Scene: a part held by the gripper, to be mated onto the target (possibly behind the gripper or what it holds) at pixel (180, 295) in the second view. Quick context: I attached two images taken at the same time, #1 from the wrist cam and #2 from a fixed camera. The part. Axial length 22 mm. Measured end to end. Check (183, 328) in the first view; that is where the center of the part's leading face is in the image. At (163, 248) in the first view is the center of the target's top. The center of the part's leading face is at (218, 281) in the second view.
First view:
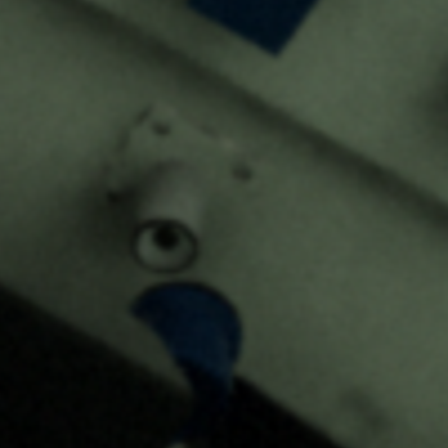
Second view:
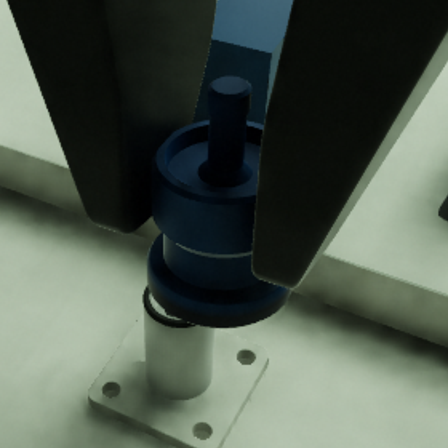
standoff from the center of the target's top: 8.6 mm
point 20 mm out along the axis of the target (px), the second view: (182, 159)
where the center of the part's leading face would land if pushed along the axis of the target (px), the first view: (190, 286)
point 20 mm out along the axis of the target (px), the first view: (142, 350)
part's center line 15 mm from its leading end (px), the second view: (225, 156)
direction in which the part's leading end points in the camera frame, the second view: [0.10, 0.73, 0.67]
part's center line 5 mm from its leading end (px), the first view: (179, 351)
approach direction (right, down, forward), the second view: [0.11, 0.65, 0.75]

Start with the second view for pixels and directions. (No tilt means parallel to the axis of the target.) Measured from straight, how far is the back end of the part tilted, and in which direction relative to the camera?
6°, away from the camera

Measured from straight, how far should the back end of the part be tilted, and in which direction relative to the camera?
6°, toward the camera
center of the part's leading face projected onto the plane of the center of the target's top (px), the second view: (215, 333)

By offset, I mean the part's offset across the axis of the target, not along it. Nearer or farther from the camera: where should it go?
farther

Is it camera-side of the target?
Yes.

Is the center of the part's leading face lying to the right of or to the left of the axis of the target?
right
